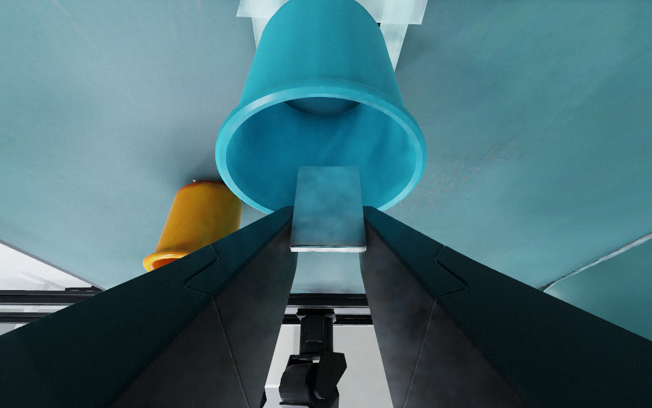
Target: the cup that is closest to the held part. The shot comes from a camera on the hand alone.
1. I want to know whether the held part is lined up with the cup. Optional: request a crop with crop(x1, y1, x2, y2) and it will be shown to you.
crop(90, 0, 440, 350)
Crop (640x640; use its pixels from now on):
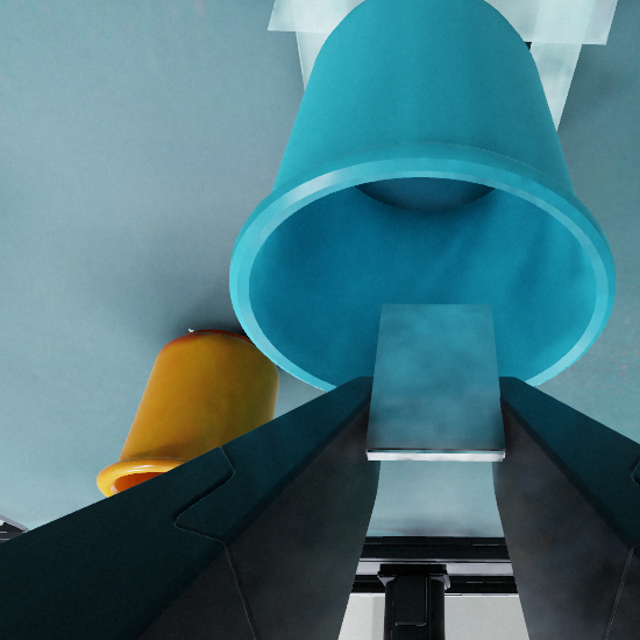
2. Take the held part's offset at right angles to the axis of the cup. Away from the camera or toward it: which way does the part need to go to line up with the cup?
toward
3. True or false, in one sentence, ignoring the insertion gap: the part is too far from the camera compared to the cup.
True, it is too far from the camera.
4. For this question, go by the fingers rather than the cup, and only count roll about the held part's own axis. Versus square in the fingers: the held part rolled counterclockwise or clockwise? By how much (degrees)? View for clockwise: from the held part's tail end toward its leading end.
1 deg clockwise
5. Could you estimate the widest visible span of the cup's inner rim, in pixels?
355
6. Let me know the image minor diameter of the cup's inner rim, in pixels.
225
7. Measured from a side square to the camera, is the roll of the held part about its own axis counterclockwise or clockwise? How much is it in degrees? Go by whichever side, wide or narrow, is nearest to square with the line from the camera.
0 deg
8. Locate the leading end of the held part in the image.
(436, 358)
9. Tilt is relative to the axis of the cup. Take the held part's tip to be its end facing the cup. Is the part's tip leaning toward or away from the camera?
It's leaning away from the camera.
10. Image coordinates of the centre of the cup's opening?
(423, 323)
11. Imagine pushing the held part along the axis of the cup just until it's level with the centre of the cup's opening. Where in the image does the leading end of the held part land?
(436, 342)
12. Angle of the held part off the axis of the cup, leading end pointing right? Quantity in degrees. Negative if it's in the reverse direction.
1
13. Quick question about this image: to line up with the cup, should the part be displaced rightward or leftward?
It should be displaced leftward.
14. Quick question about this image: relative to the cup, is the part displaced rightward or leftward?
It's displaced rightward.
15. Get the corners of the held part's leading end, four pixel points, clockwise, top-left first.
(382, 302), (490, 303), (480, 404), (391, 404)
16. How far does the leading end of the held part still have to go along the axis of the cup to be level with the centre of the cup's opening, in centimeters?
0.39 cm
